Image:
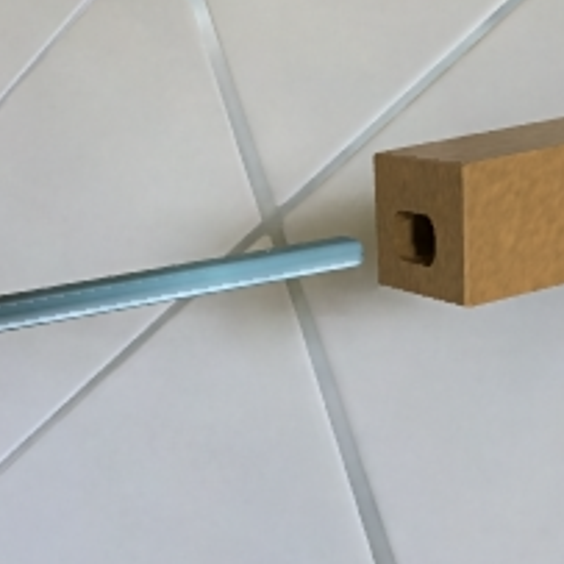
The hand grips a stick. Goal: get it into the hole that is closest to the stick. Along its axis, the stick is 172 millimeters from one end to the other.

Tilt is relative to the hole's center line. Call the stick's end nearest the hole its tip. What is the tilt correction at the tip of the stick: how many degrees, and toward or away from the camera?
3.0° away from the camera
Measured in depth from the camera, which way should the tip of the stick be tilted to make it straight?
Away from the camera
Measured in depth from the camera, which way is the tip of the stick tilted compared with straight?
Toward the camera
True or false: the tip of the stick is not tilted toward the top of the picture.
True
